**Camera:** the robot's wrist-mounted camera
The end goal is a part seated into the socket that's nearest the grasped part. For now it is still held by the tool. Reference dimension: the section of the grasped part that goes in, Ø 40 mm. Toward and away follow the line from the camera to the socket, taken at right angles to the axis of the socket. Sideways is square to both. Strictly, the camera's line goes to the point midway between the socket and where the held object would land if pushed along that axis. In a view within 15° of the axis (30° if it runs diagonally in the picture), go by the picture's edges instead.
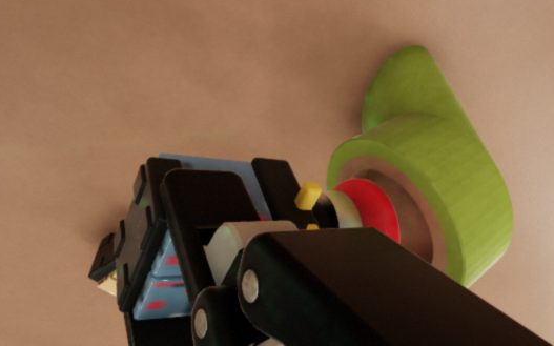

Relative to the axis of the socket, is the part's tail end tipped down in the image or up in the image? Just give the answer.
up

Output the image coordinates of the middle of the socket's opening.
(385, 224)

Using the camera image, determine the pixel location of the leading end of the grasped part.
(366, 235)

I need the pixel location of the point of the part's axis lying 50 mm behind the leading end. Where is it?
(239, 234)

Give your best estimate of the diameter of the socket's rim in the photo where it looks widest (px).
123 px

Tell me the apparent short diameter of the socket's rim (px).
68 px

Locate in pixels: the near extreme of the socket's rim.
(416, 203)

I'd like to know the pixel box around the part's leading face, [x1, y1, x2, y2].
[336, 182, 403, 291]

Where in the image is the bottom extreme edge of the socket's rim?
(419, 277)

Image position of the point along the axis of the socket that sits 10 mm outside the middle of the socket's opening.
(366, 236)

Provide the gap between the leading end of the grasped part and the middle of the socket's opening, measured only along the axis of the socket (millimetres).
9.3 mm

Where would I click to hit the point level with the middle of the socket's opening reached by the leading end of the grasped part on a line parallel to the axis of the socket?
(384, 223)

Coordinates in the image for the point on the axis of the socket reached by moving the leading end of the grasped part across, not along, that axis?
(367, 235)
